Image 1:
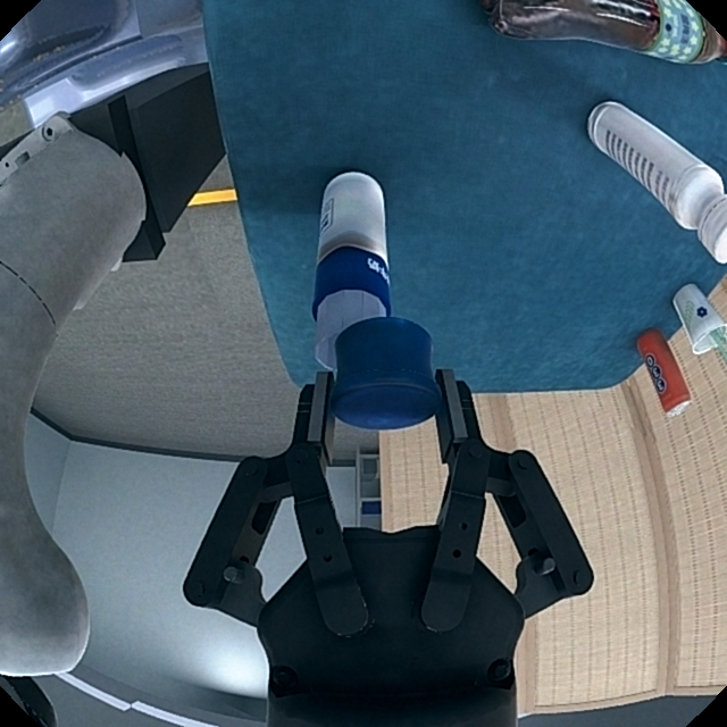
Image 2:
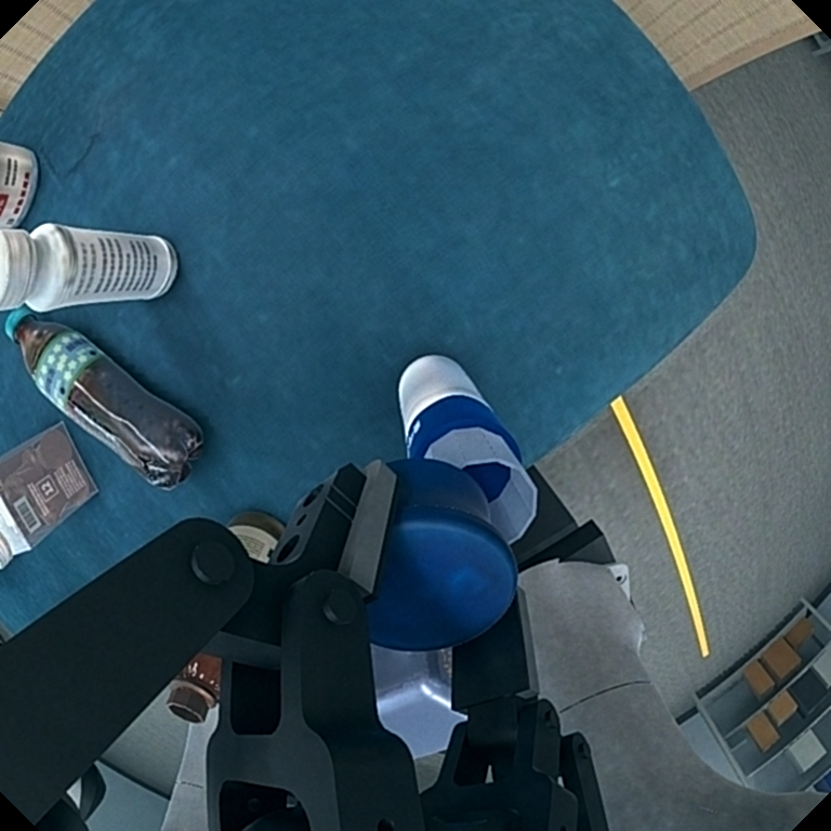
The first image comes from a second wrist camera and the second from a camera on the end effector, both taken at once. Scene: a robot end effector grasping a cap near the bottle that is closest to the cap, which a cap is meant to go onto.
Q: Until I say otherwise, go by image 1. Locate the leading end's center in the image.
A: (383, 348)
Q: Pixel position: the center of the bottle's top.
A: (351, 354)
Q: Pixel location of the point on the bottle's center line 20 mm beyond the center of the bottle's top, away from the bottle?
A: (351, 387)
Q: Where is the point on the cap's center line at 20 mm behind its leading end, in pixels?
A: (385, 385)
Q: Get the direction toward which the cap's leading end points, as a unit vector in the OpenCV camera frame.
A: [0.00, -0.84, 0.55]
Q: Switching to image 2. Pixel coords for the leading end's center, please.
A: (415, 524)
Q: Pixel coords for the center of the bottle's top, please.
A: (482, 510)
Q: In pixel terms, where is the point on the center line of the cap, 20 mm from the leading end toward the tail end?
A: (419, 566)
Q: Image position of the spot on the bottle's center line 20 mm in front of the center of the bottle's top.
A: (496, 545)
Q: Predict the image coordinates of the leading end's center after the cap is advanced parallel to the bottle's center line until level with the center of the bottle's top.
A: (414, 509)
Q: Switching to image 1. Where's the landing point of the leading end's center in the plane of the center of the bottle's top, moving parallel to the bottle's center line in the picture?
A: (382, 334)
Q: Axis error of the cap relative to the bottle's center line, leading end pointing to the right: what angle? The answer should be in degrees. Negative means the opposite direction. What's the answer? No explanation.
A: 0.7
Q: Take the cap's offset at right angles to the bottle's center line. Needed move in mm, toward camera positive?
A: -17 mm
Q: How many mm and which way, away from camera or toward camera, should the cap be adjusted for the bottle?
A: 17 mm away from the camera.
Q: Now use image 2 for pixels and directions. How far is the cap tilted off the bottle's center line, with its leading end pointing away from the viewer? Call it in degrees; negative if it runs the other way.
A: -0.9
